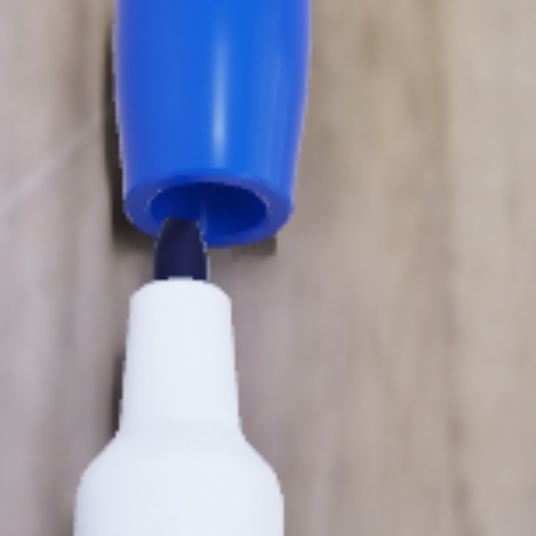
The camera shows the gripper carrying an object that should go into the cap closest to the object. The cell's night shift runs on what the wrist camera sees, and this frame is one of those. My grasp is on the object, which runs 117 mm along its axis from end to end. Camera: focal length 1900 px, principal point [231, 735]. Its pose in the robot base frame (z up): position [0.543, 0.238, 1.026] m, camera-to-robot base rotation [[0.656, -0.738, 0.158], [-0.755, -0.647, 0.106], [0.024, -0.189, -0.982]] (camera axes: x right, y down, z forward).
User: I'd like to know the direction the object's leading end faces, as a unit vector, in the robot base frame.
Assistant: [0.75, 0.66, 0.01]
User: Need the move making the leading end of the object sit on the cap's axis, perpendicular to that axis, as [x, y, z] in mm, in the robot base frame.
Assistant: [1.9, -2.3, -0.2]
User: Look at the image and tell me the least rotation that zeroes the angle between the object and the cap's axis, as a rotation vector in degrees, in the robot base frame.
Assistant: [0, 0, -1]
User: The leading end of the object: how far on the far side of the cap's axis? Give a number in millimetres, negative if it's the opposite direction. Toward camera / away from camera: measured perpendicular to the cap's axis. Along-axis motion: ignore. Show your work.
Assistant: Leading end at [174, 210], cap at [208, 212]
Gap along the axis ≈ 0.0 mm
Pushed straight in, it lands at [174, 210]
Its miss has a component of 0.9 px closer to the camera
Scale that way ≈ 5.11 px/mm
Offset = 0.9 / 5.11 = 0.2 mm
So: -0.2
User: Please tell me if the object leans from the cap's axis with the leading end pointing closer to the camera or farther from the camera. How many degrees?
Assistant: Closer, 1°
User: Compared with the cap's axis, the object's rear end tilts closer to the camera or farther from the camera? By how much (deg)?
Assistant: Farther, 1°
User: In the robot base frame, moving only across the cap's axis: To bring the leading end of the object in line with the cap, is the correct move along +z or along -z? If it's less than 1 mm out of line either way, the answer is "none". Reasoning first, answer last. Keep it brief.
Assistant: Move right ≈ 3.0 mm, along [0.64, -0.77, -0.01]
Move farther from the camera ≈ 0.2 mm, along [-0.01, 0.01, -1.00]
z: 3.0 × -0.01 + 0.2 × -1.0 = -0.2 mm
So: none
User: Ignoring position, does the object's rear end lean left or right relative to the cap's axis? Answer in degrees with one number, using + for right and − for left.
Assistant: 1
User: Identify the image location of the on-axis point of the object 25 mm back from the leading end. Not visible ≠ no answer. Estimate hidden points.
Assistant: [173, 477]
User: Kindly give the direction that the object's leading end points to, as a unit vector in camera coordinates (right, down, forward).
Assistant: [0.00, -0.98, 0.18]
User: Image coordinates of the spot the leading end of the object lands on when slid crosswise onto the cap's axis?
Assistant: [208, 212]
